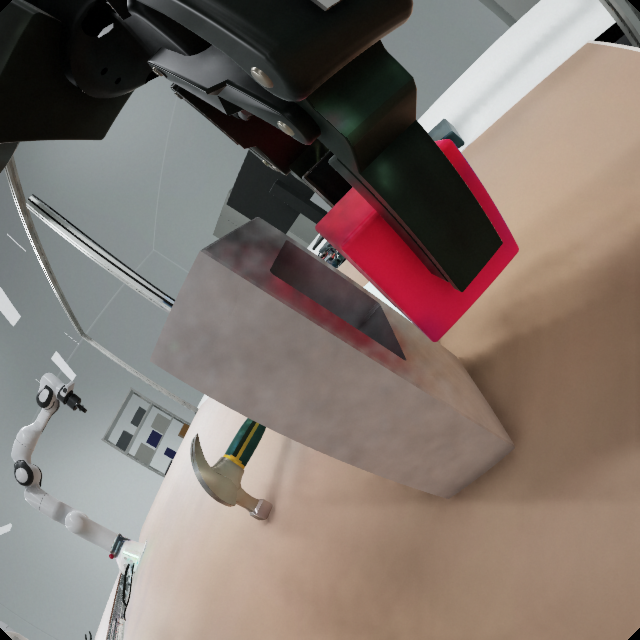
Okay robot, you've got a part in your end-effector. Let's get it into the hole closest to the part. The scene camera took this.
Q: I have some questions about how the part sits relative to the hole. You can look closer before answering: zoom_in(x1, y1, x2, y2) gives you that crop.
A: zoom_in(240, 170, 520, 450)
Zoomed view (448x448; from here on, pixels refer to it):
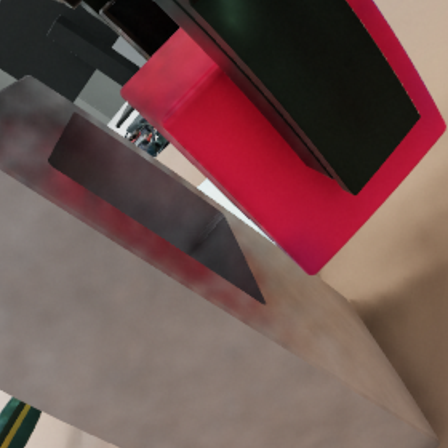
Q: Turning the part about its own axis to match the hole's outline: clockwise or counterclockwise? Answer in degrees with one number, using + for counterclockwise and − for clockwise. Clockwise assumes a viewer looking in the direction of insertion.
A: -7
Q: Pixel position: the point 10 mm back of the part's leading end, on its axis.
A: (236, 146)
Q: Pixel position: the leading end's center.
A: (208, 176)
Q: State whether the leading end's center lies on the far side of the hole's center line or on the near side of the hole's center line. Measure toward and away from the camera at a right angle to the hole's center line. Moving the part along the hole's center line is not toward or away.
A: Far side
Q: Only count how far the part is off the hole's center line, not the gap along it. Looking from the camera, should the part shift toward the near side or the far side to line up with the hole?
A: Near side
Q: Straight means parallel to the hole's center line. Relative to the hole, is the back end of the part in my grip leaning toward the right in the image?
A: Yes
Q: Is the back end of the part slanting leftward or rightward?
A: It slants rightward.
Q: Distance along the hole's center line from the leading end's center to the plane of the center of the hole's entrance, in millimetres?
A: 10.5 mm
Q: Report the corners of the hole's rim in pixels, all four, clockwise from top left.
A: (74, 111), (223, 213), (268, 307), (46, 162)
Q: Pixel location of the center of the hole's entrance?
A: (158, 194)
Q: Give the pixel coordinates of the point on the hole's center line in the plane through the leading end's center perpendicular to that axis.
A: (184, 160)
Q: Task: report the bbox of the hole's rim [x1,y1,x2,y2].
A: [46, 111, 268, 307]
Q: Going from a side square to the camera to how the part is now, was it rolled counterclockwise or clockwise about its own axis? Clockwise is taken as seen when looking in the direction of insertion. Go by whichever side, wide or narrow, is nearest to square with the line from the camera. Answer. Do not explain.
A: Counterclockwise
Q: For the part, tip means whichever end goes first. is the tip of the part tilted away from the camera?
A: no
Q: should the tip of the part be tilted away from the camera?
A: yes
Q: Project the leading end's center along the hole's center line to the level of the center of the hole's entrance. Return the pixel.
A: (181, 209)
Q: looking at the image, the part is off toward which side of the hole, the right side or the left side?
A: the right side
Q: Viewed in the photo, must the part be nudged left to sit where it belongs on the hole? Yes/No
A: Yes
